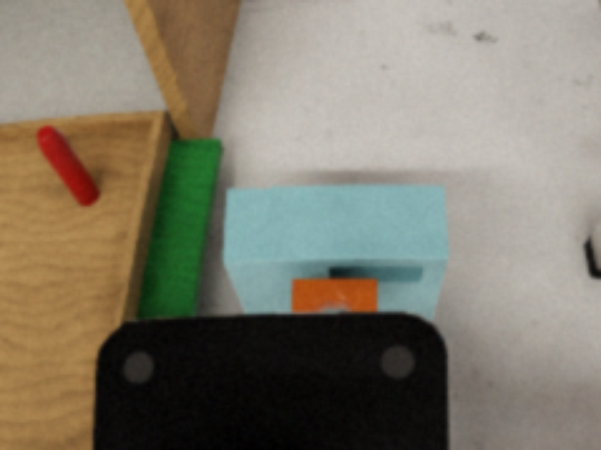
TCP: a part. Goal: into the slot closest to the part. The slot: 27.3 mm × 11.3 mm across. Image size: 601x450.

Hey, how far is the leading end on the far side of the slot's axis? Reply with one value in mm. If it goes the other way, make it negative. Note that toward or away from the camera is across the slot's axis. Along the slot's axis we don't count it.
-2
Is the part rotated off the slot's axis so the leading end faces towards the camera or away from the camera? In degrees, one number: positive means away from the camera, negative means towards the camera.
-5
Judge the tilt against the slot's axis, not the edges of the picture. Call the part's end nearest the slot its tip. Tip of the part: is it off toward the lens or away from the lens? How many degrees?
Toward the lens, 5°
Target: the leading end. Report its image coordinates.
(334, 282)
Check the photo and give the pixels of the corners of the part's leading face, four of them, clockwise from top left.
(292, 278), (377, 278), (376, 286), (294, 287)
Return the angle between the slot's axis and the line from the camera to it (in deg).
65
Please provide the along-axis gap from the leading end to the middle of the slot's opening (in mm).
3
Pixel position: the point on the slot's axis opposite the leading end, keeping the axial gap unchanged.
(375, 285)
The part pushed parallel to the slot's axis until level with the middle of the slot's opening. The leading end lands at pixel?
(334, 271)
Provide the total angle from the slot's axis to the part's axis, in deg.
5
